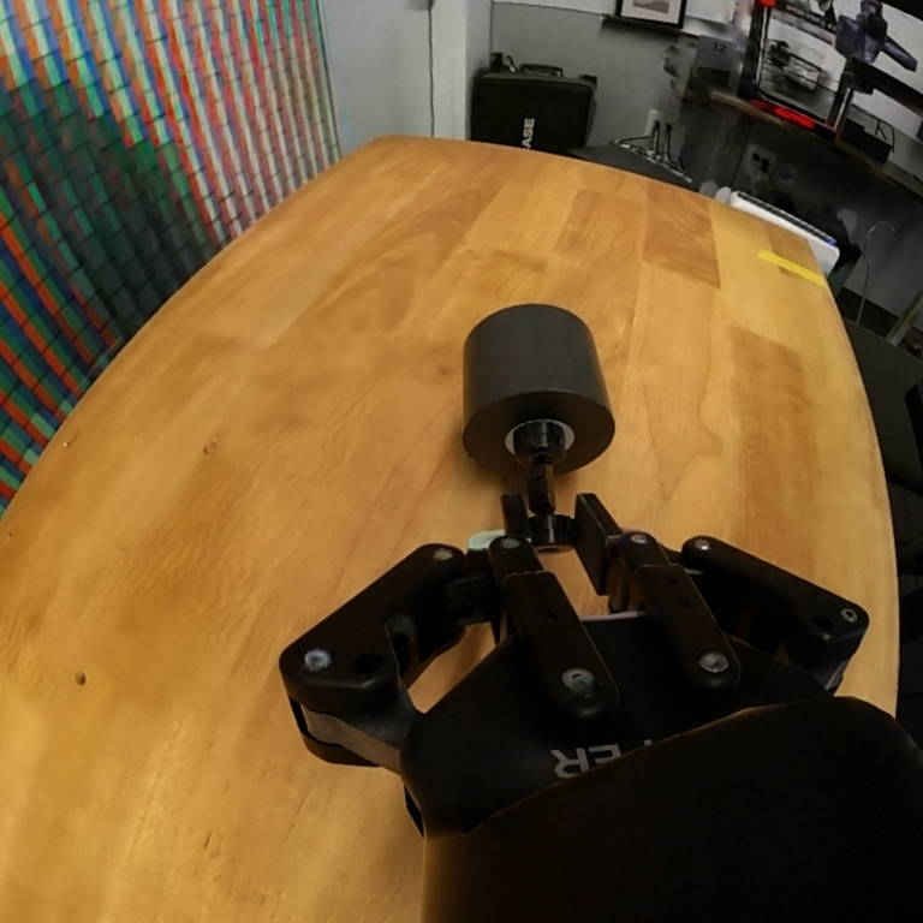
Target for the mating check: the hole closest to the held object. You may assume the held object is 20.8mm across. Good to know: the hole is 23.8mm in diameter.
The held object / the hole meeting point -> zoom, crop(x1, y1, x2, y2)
crop(450, 330, 660, 540)
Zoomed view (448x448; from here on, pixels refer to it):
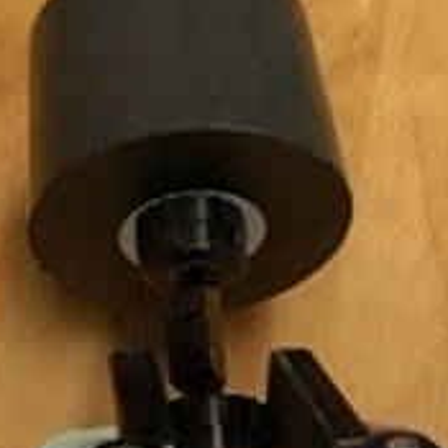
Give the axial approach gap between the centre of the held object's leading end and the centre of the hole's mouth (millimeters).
2
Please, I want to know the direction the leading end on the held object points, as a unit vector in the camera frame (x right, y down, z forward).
[-0.02, -0.92, 0.40]
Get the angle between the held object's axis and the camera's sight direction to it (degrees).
64
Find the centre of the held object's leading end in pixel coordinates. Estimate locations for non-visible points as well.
[188, 217]
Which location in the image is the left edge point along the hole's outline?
[133, 242]
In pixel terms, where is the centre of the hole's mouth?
[192, 235]
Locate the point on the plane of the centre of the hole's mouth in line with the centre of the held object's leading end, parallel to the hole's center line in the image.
[187, 209]
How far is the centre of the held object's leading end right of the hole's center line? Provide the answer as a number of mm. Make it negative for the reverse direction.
0
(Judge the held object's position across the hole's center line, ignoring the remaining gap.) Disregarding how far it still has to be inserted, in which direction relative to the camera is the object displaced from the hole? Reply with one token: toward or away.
toward
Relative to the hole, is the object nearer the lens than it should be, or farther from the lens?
Nearer
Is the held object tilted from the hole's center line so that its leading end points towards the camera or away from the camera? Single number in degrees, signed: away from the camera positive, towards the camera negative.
-9
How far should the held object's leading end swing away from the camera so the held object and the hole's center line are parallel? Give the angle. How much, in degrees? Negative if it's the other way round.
9
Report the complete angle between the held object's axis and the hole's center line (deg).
9
